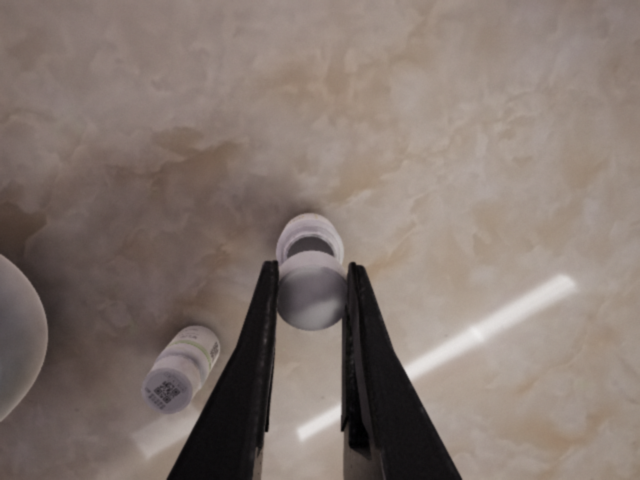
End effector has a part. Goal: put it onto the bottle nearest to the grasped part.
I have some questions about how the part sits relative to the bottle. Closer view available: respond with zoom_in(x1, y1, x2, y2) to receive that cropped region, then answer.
zoom_in(270, 210, 420, 360)
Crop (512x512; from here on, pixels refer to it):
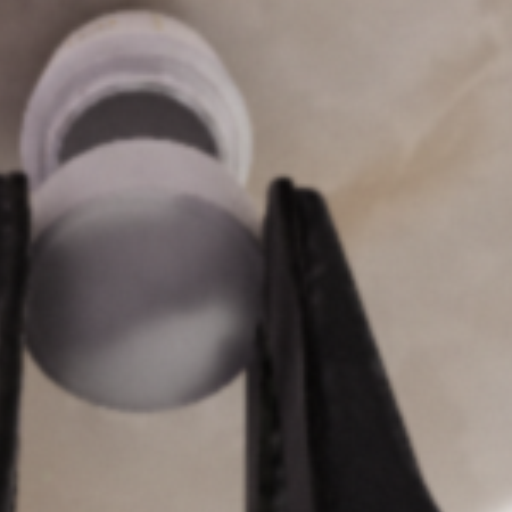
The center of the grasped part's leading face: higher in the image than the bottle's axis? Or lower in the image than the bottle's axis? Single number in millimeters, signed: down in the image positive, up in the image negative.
5.3
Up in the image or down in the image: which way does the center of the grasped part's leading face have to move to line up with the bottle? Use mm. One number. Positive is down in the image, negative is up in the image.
-5.3
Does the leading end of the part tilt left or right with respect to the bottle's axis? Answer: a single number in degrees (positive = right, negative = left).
-1
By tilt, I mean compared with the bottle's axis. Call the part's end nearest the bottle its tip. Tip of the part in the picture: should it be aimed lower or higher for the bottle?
lower
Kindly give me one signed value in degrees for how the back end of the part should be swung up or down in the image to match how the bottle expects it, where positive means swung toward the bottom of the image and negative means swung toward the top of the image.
-13°
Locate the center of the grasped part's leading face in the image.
(142, 249)
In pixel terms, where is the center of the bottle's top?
(138, 172)
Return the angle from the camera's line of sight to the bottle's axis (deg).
12°
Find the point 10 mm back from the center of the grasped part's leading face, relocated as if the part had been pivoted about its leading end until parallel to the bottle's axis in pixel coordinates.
(143, 274)
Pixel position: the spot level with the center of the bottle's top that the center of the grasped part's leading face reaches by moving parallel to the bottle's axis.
(140, 211)
